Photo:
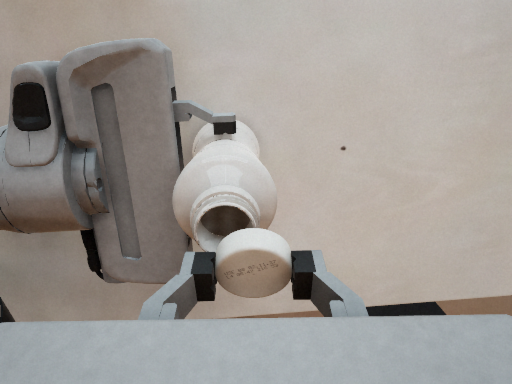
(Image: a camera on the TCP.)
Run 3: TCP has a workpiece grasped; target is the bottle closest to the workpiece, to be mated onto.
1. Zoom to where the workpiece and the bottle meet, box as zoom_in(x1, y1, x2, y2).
zoom_in(160, 140, 360, 340)
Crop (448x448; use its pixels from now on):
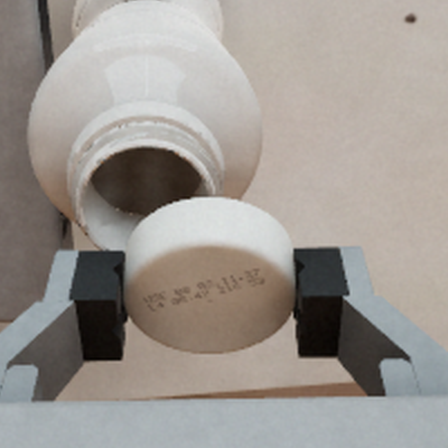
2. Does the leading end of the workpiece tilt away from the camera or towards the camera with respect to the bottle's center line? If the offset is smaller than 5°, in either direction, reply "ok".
towards
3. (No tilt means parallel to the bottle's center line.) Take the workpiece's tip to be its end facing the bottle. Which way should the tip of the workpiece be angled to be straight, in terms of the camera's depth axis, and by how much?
Away from the camera, 15°
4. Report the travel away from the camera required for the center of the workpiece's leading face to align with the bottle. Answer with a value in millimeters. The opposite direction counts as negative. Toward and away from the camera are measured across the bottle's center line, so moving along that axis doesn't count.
-9.5
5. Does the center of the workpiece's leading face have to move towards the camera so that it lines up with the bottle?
yes
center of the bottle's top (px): (146, 206)
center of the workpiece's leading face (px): (209, 258)
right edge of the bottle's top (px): (216, 201)
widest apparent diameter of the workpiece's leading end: 168 px
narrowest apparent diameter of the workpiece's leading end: 117 px
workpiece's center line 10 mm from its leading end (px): (209, 292)
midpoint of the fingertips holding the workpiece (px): (209, 266)
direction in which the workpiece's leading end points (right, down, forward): [-0.01, -0.59, 0.81]
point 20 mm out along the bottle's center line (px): (145, 250)
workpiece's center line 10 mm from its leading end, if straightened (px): (213, 283)
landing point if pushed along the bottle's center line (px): (206, 236)
